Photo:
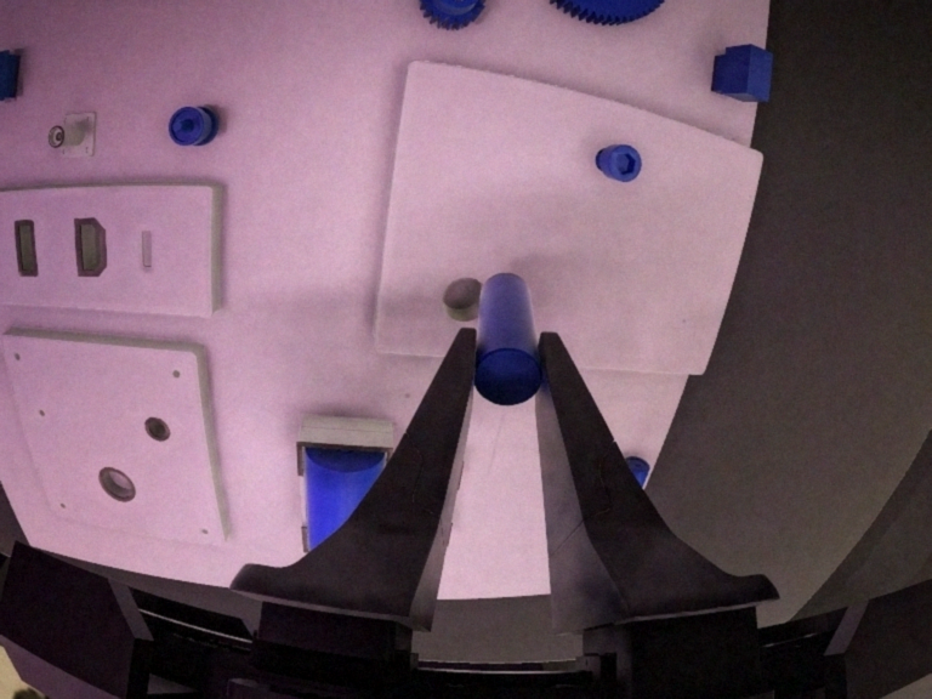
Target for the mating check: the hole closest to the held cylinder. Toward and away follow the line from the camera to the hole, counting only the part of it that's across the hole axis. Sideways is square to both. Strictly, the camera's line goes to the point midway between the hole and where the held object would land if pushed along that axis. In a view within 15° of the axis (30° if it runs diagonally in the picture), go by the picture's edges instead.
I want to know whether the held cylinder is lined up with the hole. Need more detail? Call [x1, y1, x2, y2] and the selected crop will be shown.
[400, 190, 640, 430]
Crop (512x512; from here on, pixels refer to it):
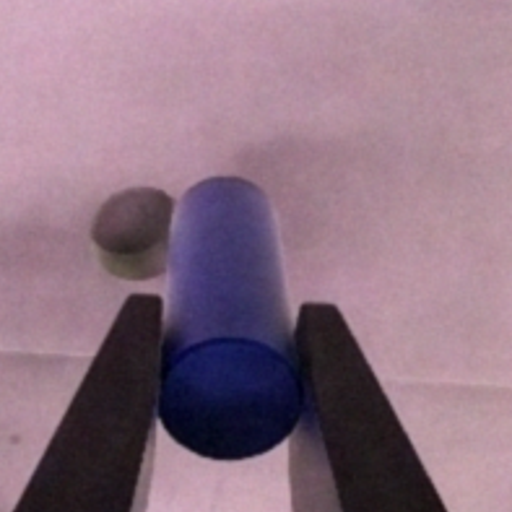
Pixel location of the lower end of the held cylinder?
(224, 224)
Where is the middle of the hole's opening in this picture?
(139, 234)
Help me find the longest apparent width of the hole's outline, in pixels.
99 px
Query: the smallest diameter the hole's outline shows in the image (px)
91 px
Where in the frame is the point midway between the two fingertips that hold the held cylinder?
(215, 322)
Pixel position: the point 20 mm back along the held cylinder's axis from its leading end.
(225, 282)
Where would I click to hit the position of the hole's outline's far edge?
(163, 273)
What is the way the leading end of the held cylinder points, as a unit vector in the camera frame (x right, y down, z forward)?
[0.07, -0.49, 0.87]
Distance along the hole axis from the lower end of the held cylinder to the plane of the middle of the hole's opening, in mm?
20.0 mm
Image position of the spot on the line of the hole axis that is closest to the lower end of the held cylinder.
(159, 275)
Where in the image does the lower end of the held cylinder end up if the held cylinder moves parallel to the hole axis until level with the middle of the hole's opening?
(197, 188)
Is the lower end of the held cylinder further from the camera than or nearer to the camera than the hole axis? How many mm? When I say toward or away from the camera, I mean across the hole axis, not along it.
Nearer, 1.6 mm
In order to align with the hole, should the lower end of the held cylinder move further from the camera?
Yes
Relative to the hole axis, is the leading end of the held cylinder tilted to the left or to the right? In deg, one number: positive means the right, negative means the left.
13
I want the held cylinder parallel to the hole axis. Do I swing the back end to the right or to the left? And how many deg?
Right, 13°
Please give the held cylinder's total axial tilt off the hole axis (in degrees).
14°
